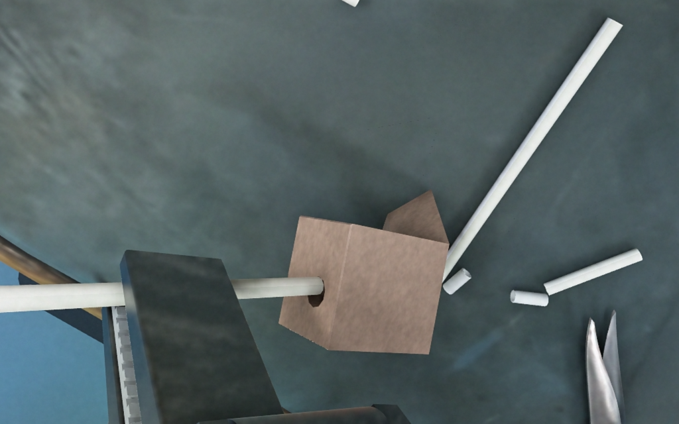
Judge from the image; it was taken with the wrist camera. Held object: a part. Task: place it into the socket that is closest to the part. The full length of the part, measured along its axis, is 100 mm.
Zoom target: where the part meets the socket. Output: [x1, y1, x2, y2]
[240, 220, 370, 350]
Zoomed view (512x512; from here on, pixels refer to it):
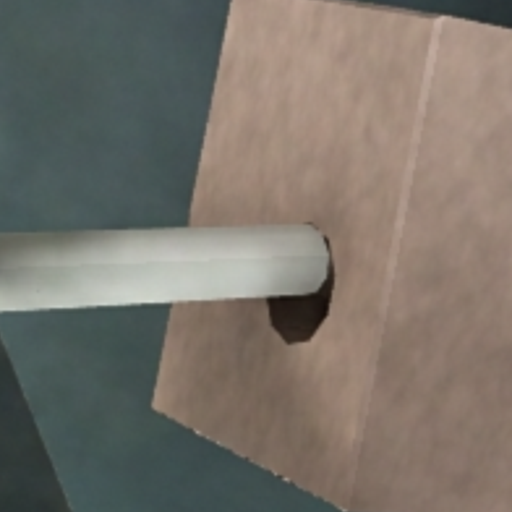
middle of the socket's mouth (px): [299, 283]
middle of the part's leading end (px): [306, 259]
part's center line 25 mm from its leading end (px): [23, 271]
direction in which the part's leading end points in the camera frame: [0.74, 0.06, 0.67]
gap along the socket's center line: 1 mm
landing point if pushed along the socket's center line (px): [313, 260]
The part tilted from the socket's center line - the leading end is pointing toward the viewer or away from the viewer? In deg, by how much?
away, 6.8 degrees
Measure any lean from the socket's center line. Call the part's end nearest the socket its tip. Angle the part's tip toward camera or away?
toward
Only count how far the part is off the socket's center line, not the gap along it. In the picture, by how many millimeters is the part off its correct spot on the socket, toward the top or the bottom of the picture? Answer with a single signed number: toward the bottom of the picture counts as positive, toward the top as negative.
-2 mm
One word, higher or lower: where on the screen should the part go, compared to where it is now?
lower
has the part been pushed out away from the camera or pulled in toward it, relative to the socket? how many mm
pulled in toward the camera, 2 mm
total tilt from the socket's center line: 9.9 degrees
